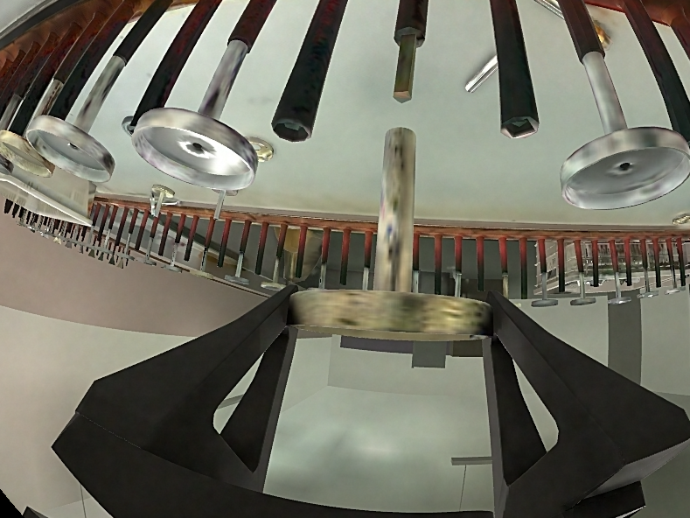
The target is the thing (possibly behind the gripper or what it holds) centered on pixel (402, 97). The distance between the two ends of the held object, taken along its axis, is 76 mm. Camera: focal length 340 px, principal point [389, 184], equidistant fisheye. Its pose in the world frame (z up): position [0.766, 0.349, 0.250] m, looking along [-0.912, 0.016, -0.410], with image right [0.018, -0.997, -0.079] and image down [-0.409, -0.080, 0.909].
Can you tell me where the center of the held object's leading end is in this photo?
[400, 136]
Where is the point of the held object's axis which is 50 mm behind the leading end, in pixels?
[394, 258]
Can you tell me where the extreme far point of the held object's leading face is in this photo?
[399, 145]
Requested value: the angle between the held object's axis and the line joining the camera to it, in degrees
54°
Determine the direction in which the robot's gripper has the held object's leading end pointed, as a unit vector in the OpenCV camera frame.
[0.06, -0.88, 0.47]
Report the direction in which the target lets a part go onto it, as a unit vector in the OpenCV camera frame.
[0.08, -0.91, 0.41]
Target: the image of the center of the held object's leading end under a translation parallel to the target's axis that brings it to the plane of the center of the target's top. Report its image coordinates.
[403, 95]
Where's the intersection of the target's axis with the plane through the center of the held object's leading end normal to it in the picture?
[399, 138]
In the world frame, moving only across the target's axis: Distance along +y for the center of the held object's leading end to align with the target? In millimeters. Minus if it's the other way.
0.5
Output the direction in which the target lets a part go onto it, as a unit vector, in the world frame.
[0.00, 0.00, -1.00]
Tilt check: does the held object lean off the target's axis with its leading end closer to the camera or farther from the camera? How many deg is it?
Farther, 4°
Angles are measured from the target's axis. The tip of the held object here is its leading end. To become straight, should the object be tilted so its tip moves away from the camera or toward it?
It should be tilted so its tip moves toward the camera.
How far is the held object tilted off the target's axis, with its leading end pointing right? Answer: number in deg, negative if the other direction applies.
-1
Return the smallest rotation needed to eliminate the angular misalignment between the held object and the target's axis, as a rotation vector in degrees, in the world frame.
[-1, -4, 0]
